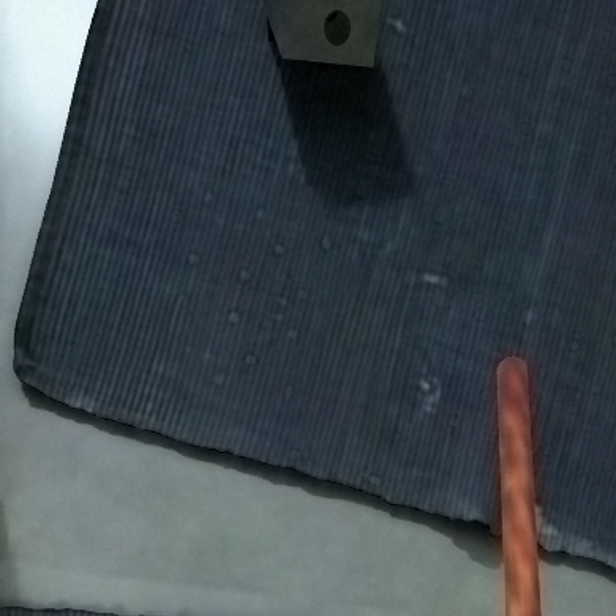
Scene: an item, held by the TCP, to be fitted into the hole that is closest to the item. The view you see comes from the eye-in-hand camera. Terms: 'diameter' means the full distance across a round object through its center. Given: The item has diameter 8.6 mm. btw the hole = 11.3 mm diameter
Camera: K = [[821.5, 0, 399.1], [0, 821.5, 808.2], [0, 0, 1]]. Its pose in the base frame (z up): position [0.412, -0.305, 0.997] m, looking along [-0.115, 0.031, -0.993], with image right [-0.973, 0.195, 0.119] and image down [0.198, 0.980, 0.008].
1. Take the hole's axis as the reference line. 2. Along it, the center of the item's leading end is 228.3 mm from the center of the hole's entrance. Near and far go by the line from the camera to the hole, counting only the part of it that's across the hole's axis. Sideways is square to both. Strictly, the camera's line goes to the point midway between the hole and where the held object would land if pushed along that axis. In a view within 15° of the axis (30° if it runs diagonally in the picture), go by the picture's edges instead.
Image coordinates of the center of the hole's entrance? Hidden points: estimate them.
[337, 28]
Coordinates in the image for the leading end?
[511, 369]
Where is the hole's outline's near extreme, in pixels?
[330, 12]
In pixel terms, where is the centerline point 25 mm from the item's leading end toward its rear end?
[514, 431]
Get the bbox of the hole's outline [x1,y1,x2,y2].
[323, 10, 350, 45]
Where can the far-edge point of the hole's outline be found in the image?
[343, 43]
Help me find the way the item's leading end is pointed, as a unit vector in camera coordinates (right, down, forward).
[0.03, -0.91, 0.42]
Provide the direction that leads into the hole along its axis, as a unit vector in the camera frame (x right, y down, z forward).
[-0.23, -0.87, 0.44]
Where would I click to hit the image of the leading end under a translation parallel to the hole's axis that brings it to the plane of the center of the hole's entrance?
[351, 14]
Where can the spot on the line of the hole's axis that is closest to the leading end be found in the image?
[489, 384]
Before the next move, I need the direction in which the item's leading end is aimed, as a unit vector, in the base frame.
[-0.25, -0.87, -0.42]
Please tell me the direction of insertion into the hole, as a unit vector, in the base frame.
[0.00, -0.88, -0.47]
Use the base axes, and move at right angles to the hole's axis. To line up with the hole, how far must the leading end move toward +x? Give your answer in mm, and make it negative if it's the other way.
6.2
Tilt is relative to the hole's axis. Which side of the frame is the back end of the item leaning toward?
Left
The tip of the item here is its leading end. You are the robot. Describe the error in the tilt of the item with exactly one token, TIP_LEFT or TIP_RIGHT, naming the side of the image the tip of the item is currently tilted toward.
TIP_RIGHT
